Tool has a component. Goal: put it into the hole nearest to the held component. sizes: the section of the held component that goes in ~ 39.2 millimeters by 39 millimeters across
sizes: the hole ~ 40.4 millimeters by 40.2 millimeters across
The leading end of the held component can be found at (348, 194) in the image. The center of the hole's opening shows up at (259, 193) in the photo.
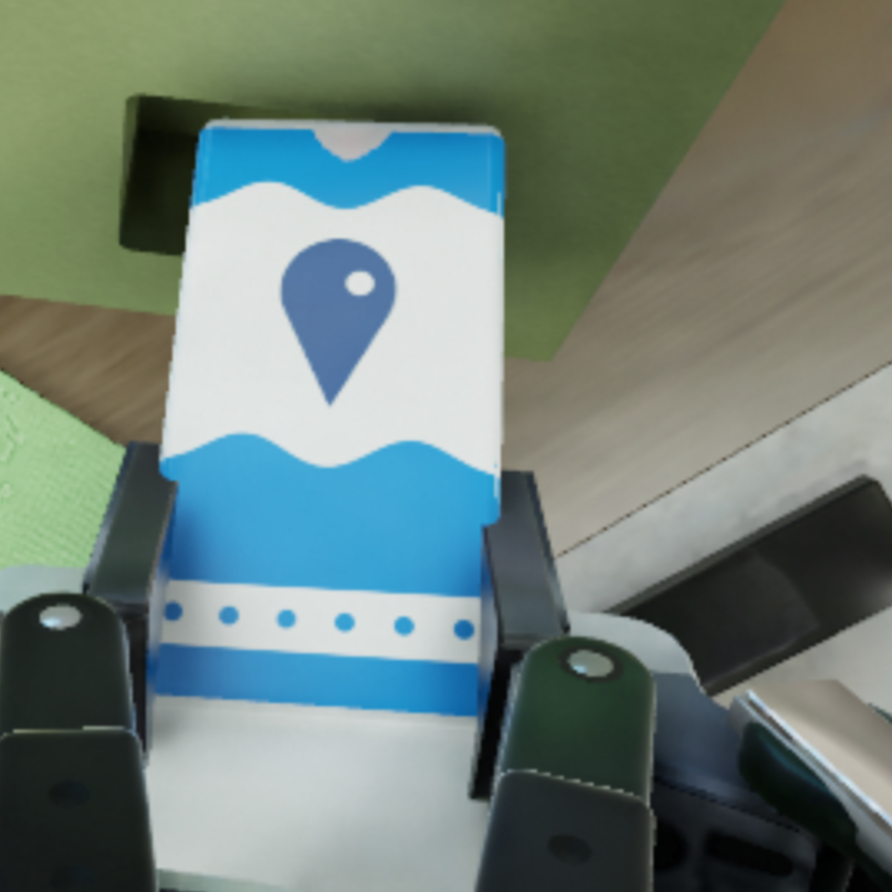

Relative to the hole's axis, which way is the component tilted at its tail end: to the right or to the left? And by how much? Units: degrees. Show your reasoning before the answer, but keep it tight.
Leading end at (348, 194)
50 mm back along its center line: (325, 532)
If it were straight, that would be at (321, 530)
The difference has a component of 4.4 px to the right
At about 8.05 px/mm, that's 4.4 / 8.05 = 0.5 mm
Its tail end leans asin(0.5 / 50) = 1° that way, so its leading end points to the left
Answer: Right, 1 degree
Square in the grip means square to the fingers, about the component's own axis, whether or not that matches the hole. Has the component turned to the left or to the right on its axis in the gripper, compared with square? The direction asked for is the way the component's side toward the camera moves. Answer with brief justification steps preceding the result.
Across its leading end, its midline runs from (214, 192) to (486, 196)
Square in the fingers, that would run from (213, 186) to (485, 202)
So it's rolled about 4° to the left
Answer: Left
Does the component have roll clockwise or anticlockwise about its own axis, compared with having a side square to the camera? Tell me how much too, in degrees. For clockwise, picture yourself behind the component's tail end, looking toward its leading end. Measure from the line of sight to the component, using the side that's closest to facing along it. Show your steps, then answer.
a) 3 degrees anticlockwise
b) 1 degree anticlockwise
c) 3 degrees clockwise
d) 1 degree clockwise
Across its leading end, its midline runs from (214, 192) to (486, 196)
Square to the camera, that would run from (214, 188) to (486, 200)
So it's rolled about 3° anticlockwise
Answer: a
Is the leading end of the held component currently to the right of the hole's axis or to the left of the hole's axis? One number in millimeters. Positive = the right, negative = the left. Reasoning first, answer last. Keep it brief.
Leading end at (348, 194), hole at (259, 193)
Gap along the axis ≈ 1.7 mm
Pushed straight in, it lands at (349, 184)
Its miss has a component of 88.0 px to the right
Scale that way ≈ 7.11 px/mm
Offset = 88.0 / 7.11 = 12.4 mm
Answer: 12.4
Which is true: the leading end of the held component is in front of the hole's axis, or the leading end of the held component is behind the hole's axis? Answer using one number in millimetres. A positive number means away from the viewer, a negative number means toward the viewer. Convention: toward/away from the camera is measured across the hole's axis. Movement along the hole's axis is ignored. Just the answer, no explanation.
-4.2
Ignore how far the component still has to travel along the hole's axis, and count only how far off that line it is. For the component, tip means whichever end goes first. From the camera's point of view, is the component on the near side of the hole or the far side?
The near side.
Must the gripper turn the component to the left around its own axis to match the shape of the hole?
No
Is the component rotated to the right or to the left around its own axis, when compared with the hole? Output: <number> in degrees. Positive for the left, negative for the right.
10
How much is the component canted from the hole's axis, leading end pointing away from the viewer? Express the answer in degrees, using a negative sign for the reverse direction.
-1
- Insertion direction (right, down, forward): [0.12, -0.91, 0.40]
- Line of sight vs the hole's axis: 57 degrees
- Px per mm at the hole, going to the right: 7.0
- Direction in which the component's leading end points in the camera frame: [0.11, -0.91, 0.39]
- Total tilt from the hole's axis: 1 degree
